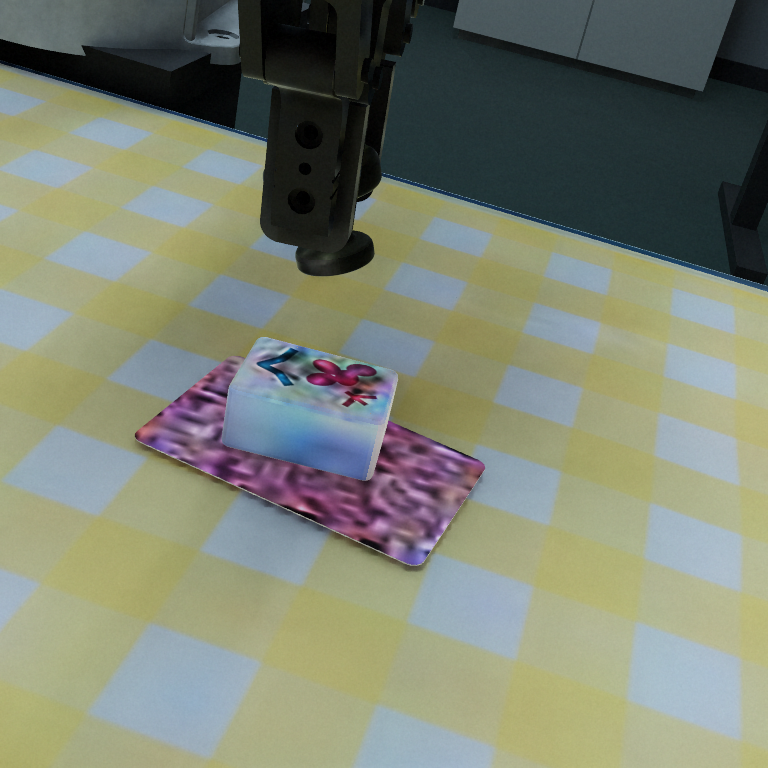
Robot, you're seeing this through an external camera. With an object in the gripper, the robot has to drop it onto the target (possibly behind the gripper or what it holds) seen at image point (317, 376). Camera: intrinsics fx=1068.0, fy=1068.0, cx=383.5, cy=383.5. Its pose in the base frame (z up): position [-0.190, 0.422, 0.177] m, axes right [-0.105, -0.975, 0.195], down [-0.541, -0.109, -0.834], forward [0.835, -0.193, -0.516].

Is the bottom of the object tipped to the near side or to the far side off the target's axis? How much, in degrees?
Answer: 2° to the near side

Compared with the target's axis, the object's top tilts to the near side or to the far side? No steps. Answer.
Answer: Far side

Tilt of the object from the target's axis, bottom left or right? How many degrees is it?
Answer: 19° right

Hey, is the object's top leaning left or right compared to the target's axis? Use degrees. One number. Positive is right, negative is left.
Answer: -19

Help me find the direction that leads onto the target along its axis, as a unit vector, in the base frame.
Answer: [0.00, 0.00, -1.00]

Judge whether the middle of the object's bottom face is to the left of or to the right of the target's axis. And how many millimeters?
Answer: 1.1 mm left

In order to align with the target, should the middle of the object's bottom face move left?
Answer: No

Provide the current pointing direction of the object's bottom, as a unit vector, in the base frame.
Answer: [-0.08, -0.32, -0.94]

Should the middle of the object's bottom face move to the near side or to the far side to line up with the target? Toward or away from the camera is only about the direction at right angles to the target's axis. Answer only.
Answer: Near side

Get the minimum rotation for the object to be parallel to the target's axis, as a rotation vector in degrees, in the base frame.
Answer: [19, -5, 0]

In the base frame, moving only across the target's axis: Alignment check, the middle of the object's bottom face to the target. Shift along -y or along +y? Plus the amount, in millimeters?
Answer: 0.2 mm +y

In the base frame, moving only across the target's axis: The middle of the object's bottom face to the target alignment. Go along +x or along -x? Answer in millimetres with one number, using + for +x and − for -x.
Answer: -8.5
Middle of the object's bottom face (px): [335, 261]
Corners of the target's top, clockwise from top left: [257, 332], [400, 368], [384, 424], [228, 384]
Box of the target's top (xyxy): [228, 332, 400, 424]
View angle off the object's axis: 68°
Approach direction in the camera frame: [-0.20, 0.83, 0.52]
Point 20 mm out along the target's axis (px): [330, 313]
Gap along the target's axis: 31.2 mm
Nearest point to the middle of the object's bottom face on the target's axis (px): [337, 276]
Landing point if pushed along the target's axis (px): [316, 360]
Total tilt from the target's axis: 19°
